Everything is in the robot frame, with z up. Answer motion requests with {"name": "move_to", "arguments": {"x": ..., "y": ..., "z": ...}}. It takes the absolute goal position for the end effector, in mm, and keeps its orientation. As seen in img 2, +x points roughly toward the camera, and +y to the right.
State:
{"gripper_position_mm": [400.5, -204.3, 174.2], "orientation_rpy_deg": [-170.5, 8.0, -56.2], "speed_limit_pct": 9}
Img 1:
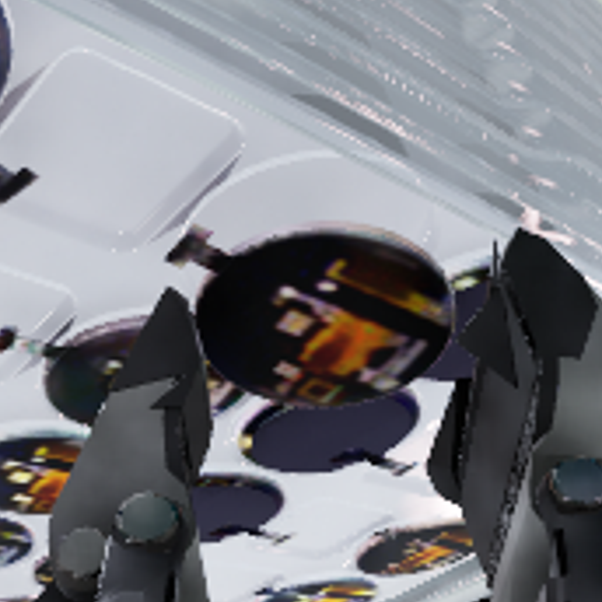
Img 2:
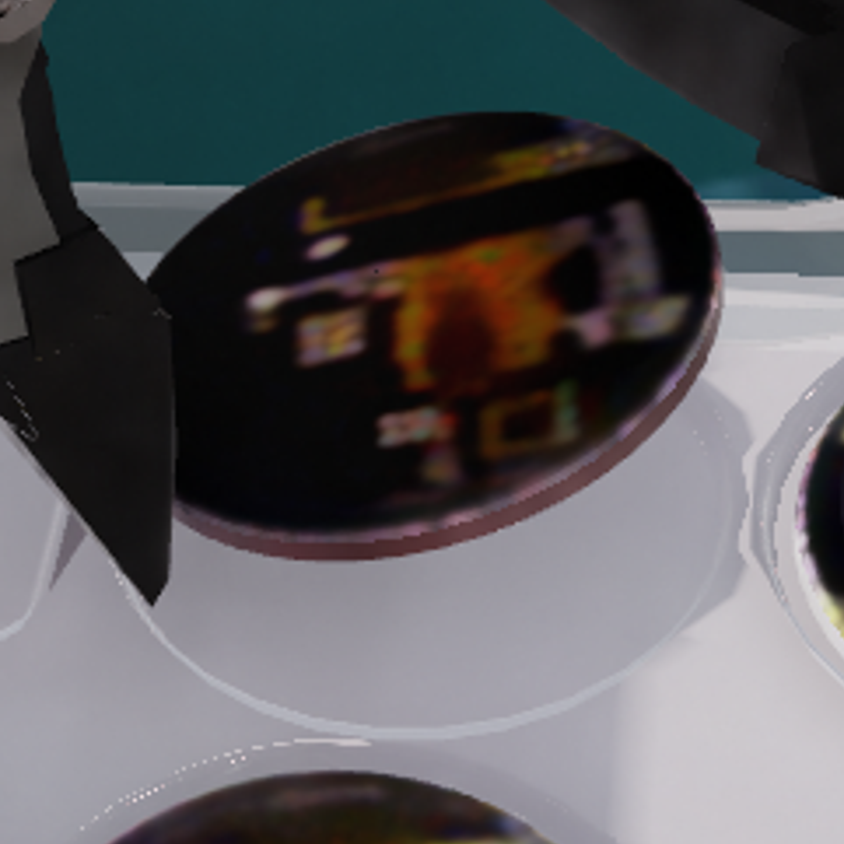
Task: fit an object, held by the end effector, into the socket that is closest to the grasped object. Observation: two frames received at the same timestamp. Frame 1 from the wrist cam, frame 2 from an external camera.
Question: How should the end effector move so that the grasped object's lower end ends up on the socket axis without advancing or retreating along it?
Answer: {"name": "move_to", "arguments": {"x": 400.8, "y": -203.9, "z": 174.2}}
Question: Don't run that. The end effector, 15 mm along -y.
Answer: {"name": "move_to", "arguments": {"x": 400.5, "y": -219.3, "z": 174.2}}
